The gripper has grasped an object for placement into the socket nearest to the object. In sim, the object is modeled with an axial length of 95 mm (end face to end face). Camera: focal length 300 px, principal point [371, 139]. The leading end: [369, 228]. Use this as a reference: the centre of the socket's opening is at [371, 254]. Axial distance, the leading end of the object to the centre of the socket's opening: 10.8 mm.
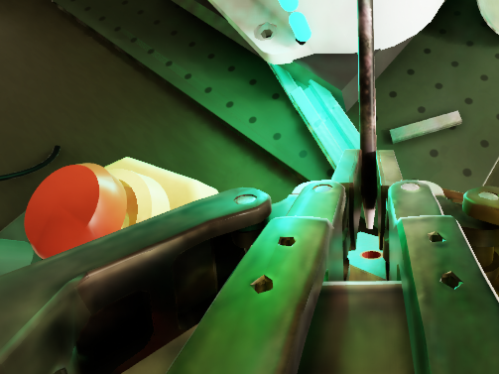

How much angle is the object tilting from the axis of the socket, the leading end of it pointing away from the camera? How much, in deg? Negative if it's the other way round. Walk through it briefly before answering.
If it were straight, the object would be seen about 73° from end-on
It's seen about 74° from end-on
Its tail end leans 74 - 73 = 1° further from the camera, so its leading end points nearer to the camera
So: -1
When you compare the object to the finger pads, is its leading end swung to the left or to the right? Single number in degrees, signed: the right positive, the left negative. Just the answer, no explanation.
0
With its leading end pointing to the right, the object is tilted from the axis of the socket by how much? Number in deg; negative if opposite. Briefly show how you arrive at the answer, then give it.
Leading end at [369, 228]
50 mm back along its center line: [367, 106]
If it were straight, that would be at [360, 106]
The difference has a component of 6.9 px to the right
At about 2.44 px/mm, that's 6.9 / 2.44 = 2.8 mm
Its tail end leans asin(2.8 / 50) = 3° that way, so its leading end points to the left
So: -3
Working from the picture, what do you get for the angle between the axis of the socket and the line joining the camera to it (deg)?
69°
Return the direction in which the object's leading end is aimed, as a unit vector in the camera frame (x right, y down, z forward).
[0.02, 1.00, -0.01]
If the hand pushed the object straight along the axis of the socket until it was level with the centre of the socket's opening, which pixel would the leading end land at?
[371, 254]
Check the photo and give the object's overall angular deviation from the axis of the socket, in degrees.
3°
